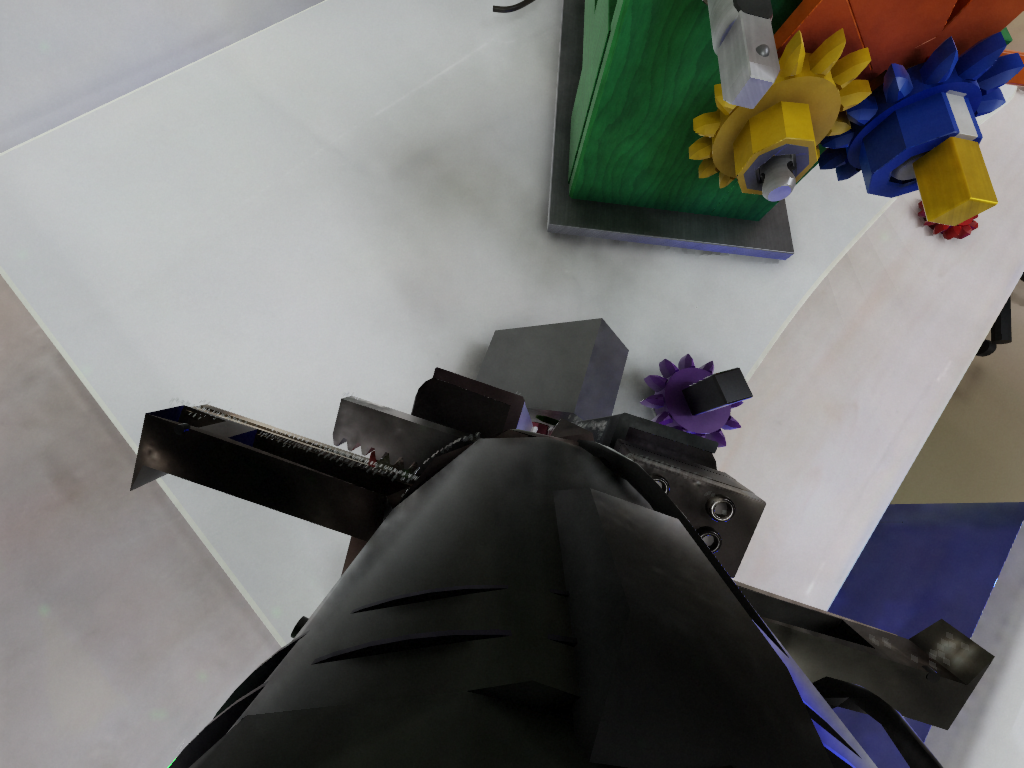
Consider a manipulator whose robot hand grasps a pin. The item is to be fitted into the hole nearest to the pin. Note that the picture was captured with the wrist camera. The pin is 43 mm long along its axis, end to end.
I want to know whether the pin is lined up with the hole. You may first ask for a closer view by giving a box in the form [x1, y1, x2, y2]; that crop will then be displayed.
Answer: [490, 380, 590, 480]
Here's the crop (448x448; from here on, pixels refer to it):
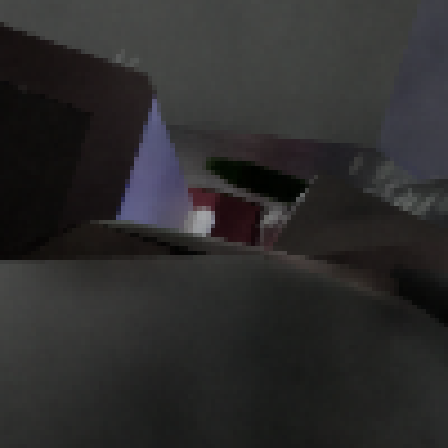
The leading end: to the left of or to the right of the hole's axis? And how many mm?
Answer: 2.7 mm left
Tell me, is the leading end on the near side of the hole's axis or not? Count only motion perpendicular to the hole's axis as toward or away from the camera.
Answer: No
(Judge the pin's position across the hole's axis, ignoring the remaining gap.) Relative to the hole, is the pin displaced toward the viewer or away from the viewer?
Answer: Away from the viewer
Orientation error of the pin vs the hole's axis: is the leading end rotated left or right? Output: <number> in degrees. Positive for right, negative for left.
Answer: -1
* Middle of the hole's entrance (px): (267, 183)
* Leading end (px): (233, 203)
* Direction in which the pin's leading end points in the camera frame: [0.31, -0.92, 0.24]
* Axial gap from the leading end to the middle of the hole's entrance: 1.7 mm
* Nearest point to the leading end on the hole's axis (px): (262, 199)
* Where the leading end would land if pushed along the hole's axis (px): (238, 187)
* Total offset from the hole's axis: 6.5 mm
